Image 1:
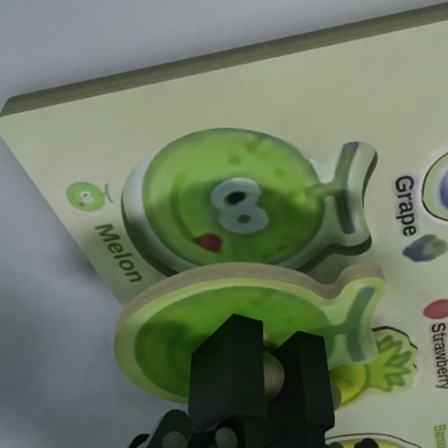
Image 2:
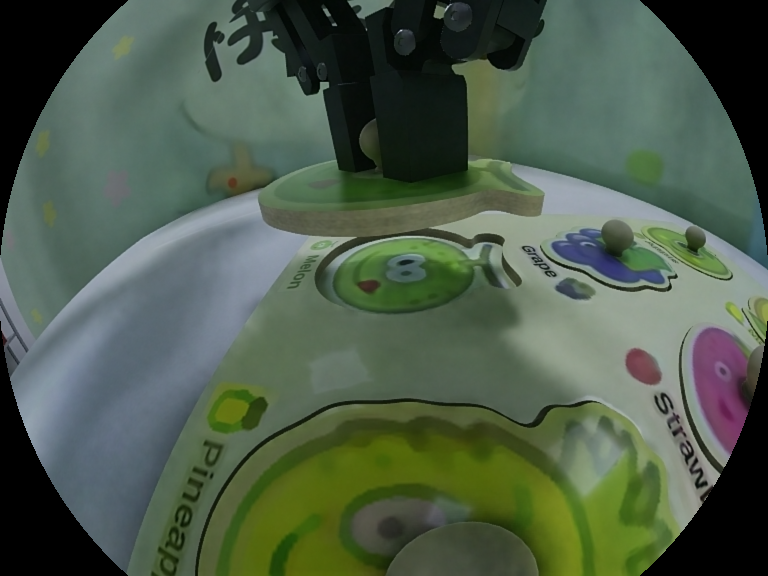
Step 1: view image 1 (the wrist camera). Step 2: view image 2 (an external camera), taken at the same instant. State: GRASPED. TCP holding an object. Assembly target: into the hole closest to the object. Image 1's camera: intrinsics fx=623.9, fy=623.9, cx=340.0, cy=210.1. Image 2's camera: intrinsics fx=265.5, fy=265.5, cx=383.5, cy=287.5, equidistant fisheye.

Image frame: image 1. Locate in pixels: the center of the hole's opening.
(259, 215)

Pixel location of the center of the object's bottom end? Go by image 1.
(261, 328)

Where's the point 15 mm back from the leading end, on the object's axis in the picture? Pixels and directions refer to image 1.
(267, 389)

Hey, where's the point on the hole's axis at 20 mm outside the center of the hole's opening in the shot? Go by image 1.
(260, 279)

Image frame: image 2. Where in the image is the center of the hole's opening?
(421, 255)

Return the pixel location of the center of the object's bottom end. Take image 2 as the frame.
(405, 184)

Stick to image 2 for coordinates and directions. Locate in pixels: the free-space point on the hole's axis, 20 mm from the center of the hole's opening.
(417, 190)

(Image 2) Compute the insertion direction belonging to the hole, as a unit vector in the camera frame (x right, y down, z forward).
[0.11, 0.85, 0.52]

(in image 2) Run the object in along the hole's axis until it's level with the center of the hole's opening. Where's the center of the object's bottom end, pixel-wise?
(412, 275)

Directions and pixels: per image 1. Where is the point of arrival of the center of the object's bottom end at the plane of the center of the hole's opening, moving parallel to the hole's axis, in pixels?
(259, 250)

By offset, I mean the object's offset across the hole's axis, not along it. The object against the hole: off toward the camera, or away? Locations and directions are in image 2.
toward the camera

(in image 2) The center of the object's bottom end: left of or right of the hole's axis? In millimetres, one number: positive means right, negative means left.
-2.8

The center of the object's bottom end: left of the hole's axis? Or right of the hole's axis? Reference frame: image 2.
Left

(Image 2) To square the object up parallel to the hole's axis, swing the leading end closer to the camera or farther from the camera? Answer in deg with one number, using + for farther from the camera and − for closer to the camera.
-5

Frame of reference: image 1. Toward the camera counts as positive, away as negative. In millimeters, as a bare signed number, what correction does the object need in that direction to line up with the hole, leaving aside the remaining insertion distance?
12.4

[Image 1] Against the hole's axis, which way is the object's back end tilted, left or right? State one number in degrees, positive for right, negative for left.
4
